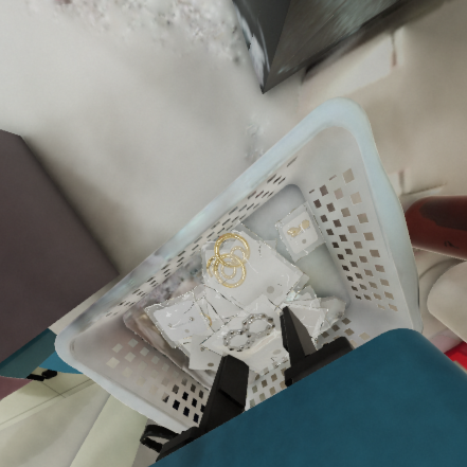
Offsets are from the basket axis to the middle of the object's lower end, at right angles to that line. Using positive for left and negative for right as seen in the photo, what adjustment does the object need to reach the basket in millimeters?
+2 mm
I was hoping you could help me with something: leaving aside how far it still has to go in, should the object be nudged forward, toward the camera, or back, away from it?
back
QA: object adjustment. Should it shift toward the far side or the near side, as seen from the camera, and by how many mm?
Far side, 10 mm
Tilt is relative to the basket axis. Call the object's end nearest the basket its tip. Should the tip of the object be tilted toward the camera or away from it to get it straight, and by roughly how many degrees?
Away from the camera, 16°
